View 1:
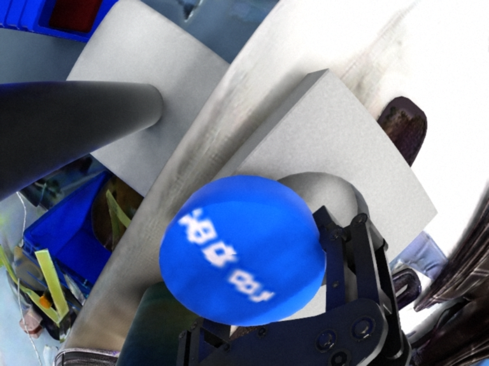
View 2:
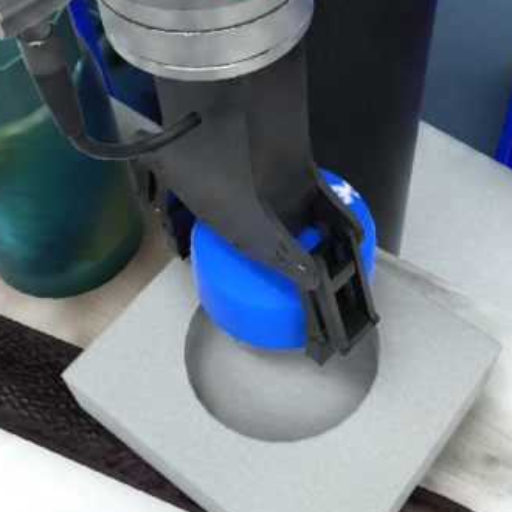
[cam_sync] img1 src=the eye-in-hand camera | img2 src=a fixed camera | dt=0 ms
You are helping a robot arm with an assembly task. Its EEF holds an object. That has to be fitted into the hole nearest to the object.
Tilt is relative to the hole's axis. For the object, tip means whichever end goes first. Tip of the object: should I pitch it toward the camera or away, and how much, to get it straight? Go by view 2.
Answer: Away, 4.3°
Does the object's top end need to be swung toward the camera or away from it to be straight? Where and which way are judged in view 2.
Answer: The top end needs to be swung toward the camera.
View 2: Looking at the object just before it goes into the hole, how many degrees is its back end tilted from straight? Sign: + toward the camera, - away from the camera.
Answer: -4.3°
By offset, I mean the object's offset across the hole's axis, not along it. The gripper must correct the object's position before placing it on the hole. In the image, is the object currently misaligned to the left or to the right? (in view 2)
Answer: To the right
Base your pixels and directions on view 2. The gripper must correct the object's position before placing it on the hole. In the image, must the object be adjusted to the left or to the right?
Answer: To the left
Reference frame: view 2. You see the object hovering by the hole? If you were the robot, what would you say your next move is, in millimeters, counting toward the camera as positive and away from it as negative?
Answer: +32 mm
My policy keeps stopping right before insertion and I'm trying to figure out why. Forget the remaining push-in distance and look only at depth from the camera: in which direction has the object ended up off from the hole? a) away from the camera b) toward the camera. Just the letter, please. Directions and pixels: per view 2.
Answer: a
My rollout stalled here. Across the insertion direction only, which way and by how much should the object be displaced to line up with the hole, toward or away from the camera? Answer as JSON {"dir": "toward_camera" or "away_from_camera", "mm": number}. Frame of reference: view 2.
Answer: {"dir": "toward_camera", "mm": 32}
